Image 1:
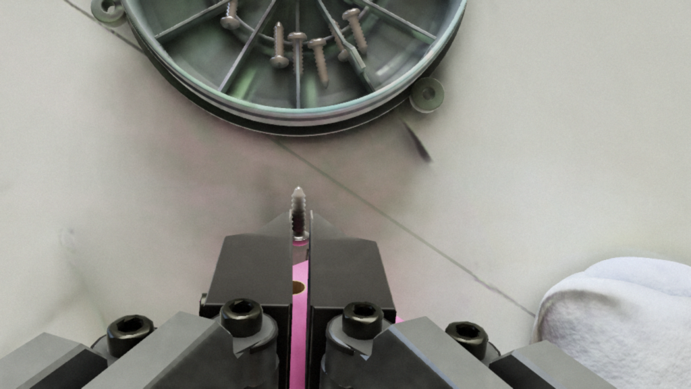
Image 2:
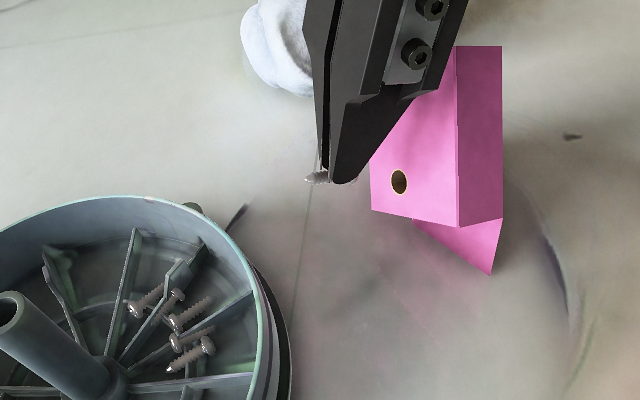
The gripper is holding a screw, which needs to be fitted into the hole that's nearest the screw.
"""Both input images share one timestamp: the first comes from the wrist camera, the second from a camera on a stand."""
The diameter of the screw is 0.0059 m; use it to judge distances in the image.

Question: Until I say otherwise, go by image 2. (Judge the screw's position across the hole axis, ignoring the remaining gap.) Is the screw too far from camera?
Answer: No
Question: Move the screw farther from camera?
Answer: Yes
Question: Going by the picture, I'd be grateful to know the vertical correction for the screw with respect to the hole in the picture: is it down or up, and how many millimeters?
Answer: Down, 4.3 mm
